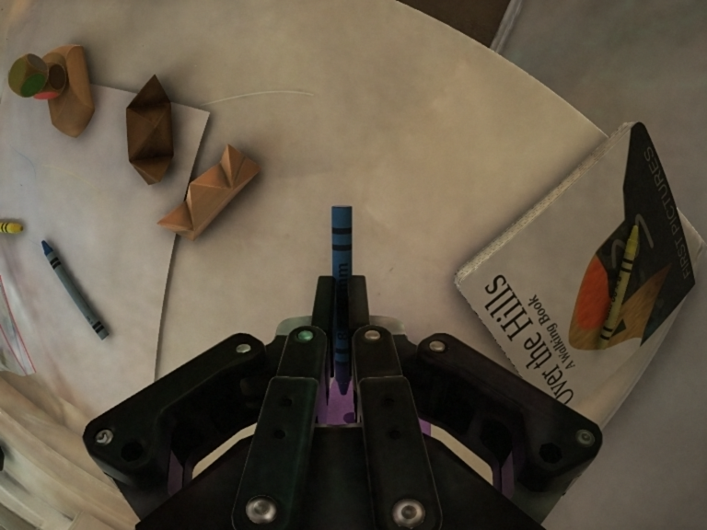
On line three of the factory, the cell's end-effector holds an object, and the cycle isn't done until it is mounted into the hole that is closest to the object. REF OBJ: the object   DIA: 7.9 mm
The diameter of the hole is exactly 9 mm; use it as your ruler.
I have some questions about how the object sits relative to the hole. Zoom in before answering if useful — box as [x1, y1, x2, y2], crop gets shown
[300, 330, 400, 430]
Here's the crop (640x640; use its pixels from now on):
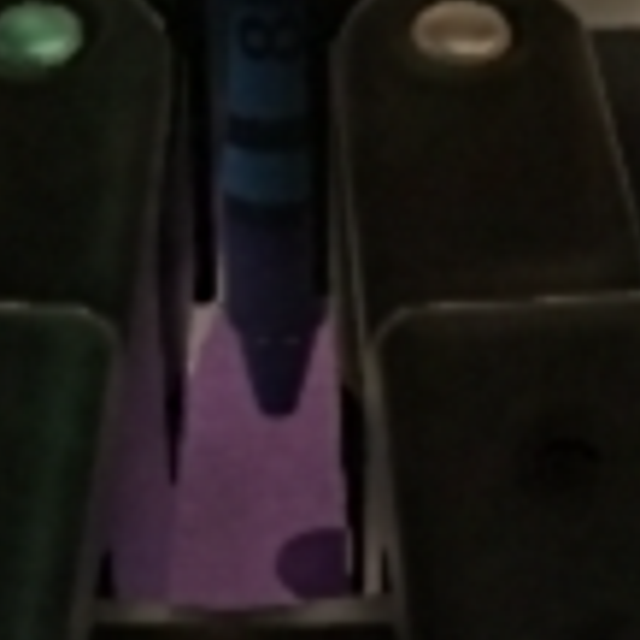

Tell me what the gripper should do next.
Swing the object's tail end 5.1° right, pivoting on its leading end. Move the object 5.5 mm right and 7.1 mm closer to the camera. Then push it straight in.

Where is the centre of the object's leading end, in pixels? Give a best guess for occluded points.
(277, 413)

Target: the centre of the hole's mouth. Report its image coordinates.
(337, 567)

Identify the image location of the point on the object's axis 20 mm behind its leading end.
(274, 180)

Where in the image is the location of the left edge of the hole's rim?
(274, 561)

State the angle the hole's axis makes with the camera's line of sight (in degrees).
49.1

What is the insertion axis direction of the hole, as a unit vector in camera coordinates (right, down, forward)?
[-0.09, 0.96, 0.27]

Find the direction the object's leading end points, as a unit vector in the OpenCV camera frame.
[0.00, 0.97, 0.26]

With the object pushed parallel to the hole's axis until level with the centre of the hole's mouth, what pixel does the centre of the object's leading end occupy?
(269, 499)

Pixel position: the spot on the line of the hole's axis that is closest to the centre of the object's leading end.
(347, 481)

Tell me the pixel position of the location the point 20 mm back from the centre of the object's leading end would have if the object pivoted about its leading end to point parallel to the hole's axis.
(299, 183)
